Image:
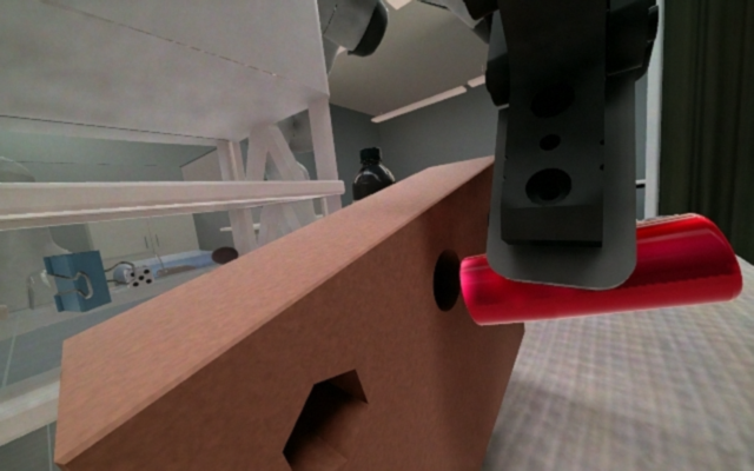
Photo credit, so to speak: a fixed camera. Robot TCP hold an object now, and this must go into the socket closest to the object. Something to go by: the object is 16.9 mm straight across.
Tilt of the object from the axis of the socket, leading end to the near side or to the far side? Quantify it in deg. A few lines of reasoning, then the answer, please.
If it were straight, the object would be seen about 70° from end-on
It's seen about 72° from end-on
Its back end leans 72 - 70 = 2° to the far side, so its leading end points to the near side
Answer: near side, 2 deg
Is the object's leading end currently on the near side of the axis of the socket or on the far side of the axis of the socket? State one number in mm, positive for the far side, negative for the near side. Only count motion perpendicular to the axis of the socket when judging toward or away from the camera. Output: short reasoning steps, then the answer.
Leading end at (473, 290), socket at (448, 279)
Gap along the axis ≈ 8.6 mm
Pushed straight in, it lands at (442, 286)
Its miss has a component of 5.2 px to the near side
Scale that way ≈ 1.6 px/mm
Offset = 5.2 / 1.6 = 3.2 mm
Answer: -3.2
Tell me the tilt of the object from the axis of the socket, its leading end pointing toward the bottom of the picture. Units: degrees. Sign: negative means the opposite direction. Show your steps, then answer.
Leading end at (473, 290)
30 mm back along its center line: (627, 267)
If it were straight, that would be at (638, 313)
The difference has a component of 45.1 px toward the top of the picture
At about 5.4 px/mm, that's 45.1 / 5.4 = 8.4 mm
Its back end leans asin(8.4 / 30) = 16° that way, so its leading end points toward the bottom of the picture
Answer: 16
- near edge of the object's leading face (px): (461, 288)
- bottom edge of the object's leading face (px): (480, 325)
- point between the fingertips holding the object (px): (559, 254)
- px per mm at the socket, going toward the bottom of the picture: 3.5
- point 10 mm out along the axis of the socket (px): (484, 283)
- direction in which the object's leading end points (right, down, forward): [-0.79, 0.26, 0.56]
